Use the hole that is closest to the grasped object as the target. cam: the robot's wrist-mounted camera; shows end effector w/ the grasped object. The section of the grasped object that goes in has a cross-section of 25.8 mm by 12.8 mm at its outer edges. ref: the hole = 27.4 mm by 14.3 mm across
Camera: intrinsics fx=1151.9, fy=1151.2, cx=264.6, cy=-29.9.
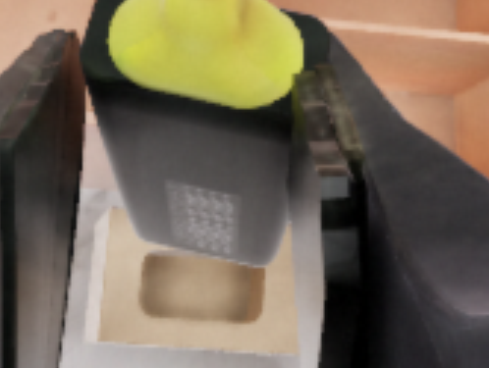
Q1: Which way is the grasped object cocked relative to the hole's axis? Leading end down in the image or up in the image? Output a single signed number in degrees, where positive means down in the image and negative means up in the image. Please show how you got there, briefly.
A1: Leading end at (209, 222)
50 mm back along its center line: (207, 119)
If it were straight, that would be at (280, 184)
The difference has a component of 64.3 px up in the image
At about 7.65 px/mm, that's 64.3 / 7.65 = 8.4 mm
Its rear end leans asin(8.4 / 50) = 10° that way, so its leading end points down in the image
So: 10
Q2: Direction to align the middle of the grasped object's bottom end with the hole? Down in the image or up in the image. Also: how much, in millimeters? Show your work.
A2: Leading end at (209, 222), hole at (203, 286)
Gap along the axis ≈ 59.7 mm
Pushed straight in, it lands at (159, 250)
Its miss has a component of 35.5 px up in the image
Scale that way ≈ 4.73 px/mm
Offset = 35.5 / 4.73 = 7.5 mm
So: 7.5 mm down
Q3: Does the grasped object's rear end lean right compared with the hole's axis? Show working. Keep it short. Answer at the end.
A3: Leading end at (209, 222)
50 mm back along its center line: (207, 119)
If it were straight, that would be at (280, 184)
The difference has a component of 70.6 px left
At about 7.5 px/mm, that's 70.6 / 7.5 = 9.4 mm
Its rear end leans asin(9.4 / 50) = 11° that way, so its leading end points right
So: No
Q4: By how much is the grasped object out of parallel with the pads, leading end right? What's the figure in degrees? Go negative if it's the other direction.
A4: -3
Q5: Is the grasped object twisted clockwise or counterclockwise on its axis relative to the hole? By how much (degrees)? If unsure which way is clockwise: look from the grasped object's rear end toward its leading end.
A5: 10 degrees clockwise
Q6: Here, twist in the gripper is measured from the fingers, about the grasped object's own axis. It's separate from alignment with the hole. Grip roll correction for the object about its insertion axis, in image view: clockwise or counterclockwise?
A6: counterclockwise
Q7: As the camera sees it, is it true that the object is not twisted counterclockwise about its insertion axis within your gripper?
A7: Yes
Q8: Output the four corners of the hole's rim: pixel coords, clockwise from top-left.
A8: (143, 247), (266, 257), (262, 324), (137, 316)
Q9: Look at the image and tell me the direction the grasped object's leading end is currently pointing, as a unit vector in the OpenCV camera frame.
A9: [-0.04, 0.47, 0.88]
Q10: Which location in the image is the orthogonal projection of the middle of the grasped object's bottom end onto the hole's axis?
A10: (265, 269)
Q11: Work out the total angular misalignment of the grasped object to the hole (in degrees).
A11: 15
